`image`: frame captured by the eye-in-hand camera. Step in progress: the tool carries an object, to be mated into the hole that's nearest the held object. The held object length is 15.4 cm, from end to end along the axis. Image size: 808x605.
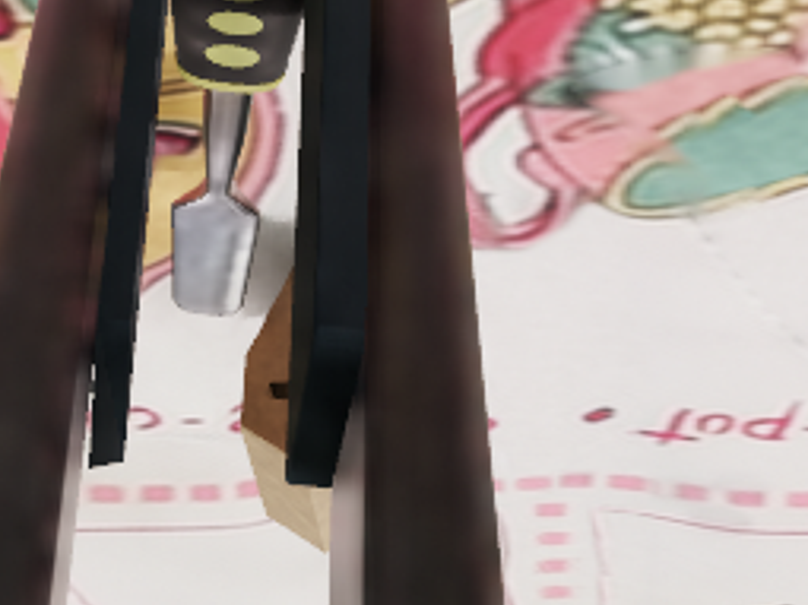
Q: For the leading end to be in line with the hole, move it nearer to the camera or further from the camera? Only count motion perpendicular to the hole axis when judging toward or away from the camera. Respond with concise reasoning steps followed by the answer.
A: Leading end at (206, 314), hole at (306, 391)
Gap along the axis ≈ 11.6 mm
Pushed straight in, it lands at (221, 366)
Its miss has a component of 46.6 px further from the camera
Scale that way ≈ 9.1 px/mm
Offset = 46.6 / 9.1 = 5.1 mm
Final answer: nearer
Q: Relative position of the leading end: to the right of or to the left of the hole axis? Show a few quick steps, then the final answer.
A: Leading end at (206, 314), hole at (306, 391)
Gap along the axis ≈ 11.6 mm
Pushed straight in, it lands at (221, 366)
Its miss has a component of 75.1 px to the left
Scale that way ≈ 9.61 px/mm
Offset = 75.1 / 9.61 = 7.8 mm
Final answer: left
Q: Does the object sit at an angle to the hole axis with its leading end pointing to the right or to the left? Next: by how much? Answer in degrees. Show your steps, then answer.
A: Leading end at (206, 314)
50 mm back along its center line: (234, 34)
If it were straight, that would be at (120, 29)
The difference has a component of 108.4 px to the right
At about 12.04 px/mm, that's 108.4 / 12.04 = 9.0 mm
Its rear end leans asin(9.0 / 50) = 10° that way, so its leading end points to the left
Final answer: left, 10 deg
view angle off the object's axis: 27 deg
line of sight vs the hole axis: 26 deg
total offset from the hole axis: 9.3 mm
